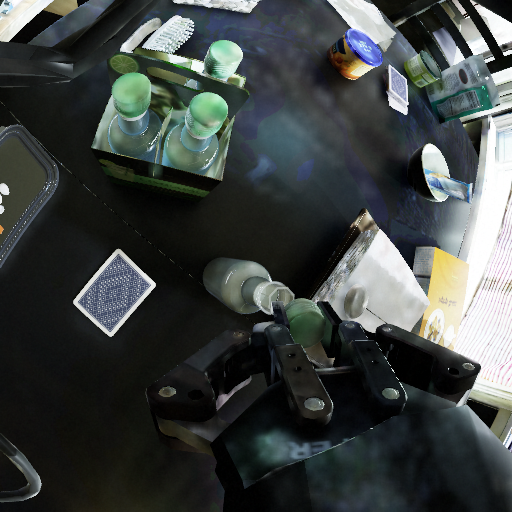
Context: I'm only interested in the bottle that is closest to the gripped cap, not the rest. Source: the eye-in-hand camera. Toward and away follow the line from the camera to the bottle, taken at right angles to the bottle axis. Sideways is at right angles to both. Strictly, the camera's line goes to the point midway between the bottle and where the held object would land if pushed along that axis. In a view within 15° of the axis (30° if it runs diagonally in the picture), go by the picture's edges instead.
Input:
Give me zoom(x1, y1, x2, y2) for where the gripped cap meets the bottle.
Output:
zoom(230, 280, 330, 380)
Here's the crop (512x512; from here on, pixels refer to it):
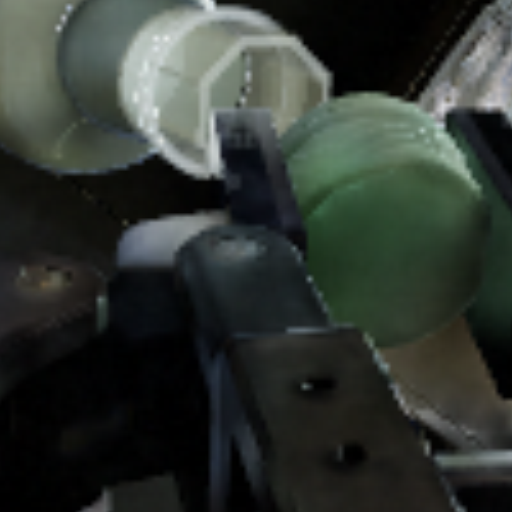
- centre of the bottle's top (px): [264, 109]
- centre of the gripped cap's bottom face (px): [358, 185]
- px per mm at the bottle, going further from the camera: 6.6
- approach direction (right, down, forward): [-0.38, -0.03, 0.93]
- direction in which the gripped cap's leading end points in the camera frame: [-0.02, -0.22, 0.98]
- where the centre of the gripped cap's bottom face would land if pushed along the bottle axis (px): [310, 163]
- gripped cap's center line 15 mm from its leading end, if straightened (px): [425, 213]

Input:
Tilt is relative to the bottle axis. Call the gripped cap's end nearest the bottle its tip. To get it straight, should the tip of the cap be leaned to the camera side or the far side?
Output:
Lean it 14° to the camera side.

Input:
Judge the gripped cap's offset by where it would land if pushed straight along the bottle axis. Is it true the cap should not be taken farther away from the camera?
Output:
Yes

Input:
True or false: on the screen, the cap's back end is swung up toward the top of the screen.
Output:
False

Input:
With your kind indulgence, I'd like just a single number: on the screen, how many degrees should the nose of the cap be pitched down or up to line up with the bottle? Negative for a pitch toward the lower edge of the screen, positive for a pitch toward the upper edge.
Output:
-19°
